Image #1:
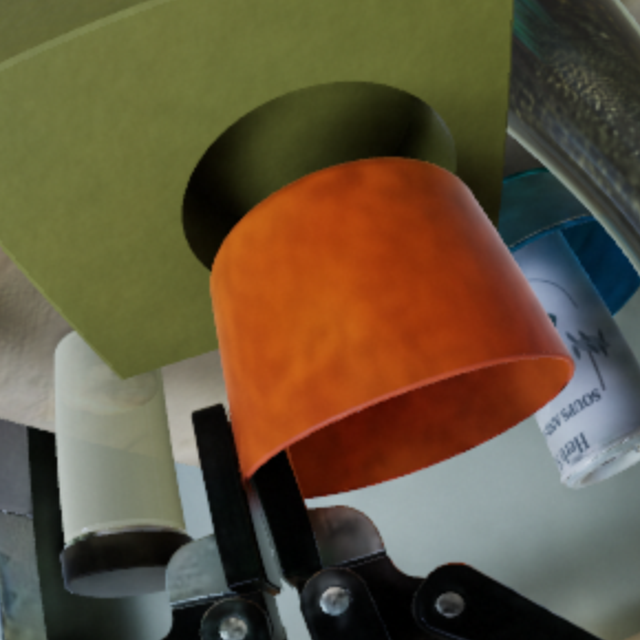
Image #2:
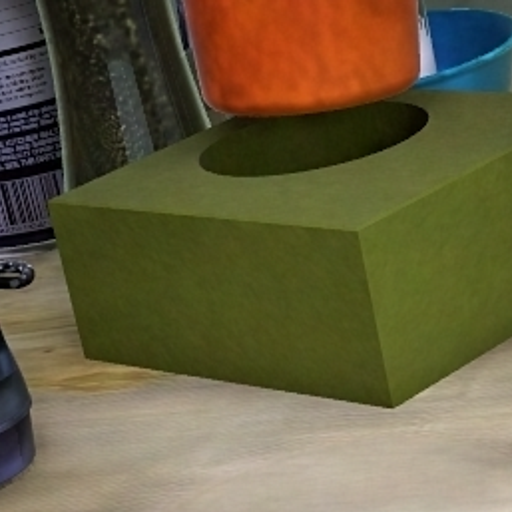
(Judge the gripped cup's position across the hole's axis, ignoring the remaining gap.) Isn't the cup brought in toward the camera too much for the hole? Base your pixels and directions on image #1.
No
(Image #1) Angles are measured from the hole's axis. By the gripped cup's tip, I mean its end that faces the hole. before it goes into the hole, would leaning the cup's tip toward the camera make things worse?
yes
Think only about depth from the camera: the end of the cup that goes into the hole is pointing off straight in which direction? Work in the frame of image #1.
Toward the camera
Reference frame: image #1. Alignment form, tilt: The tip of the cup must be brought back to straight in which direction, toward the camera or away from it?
The tip must be brought back 6.5° away from the camera.
